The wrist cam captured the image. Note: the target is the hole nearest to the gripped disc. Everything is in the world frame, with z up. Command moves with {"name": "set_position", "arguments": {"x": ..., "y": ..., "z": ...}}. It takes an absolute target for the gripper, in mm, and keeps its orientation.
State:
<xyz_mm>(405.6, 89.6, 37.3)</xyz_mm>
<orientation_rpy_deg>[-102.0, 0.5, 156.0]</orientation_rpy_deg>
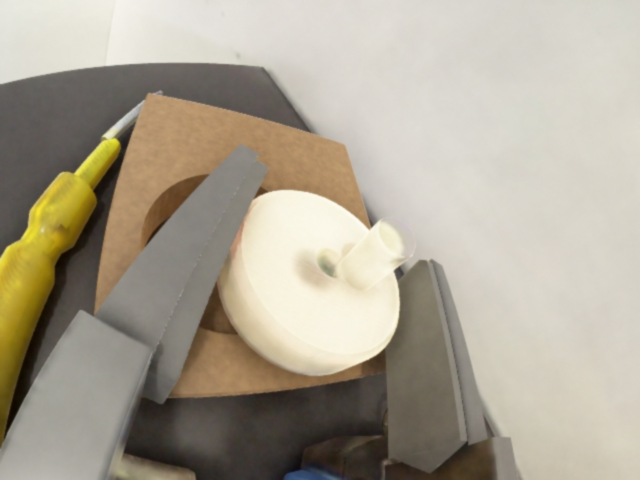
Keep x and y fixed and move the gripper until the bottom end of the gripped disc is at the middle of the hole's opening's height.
{"name": "set_position", "arguments": {"x": 405.6, "y": 89.6, "z": 34.0}}
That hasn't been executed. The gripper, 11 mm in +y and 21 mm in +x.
{"name": "set_position", "arguments": {"x": 426.6, "y": 100.6, "z": 37.3}}
